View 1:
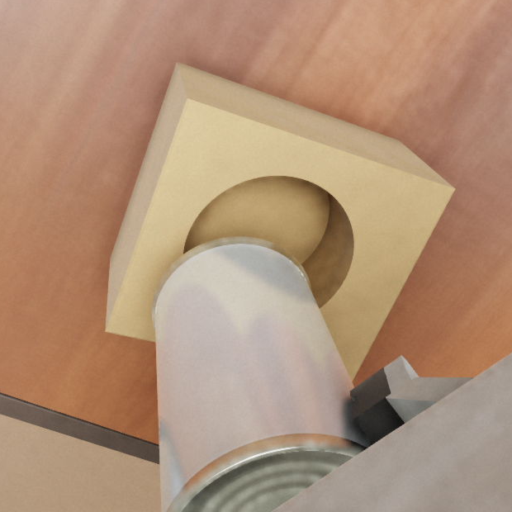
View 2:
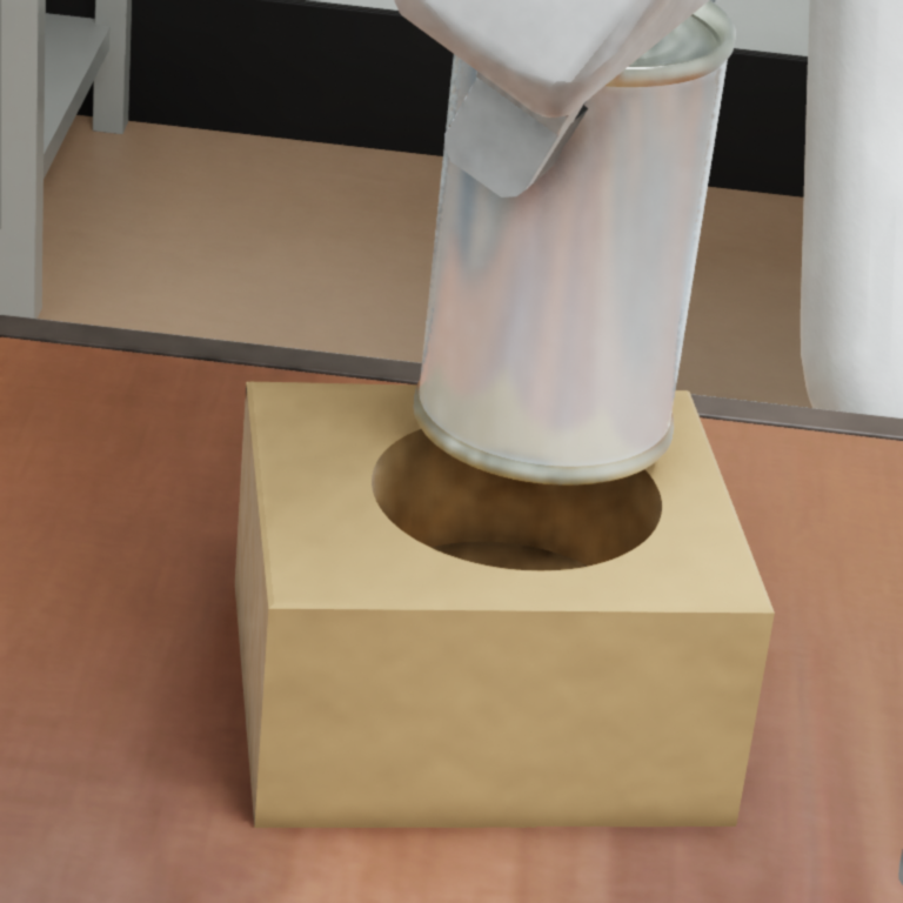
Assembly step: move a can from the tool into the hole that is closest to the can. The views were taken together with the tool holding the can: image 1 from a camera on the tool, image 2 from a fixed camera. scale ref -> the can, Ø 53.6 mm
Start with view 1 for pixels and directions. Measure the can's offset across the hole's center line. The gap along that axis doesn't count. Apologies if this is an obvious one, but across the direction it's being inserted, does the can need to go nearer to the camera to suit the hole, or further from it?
nearer

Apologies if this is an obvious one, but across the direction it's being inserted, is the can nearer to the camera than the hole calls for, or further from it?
further

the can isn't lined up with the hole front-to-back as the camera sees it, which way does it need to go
forward, toward the camera

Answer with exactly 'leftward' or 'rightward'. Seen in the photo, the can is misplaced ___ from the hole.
leftward

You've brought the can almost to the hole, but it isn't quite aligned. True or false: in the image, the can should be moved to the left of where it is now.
False
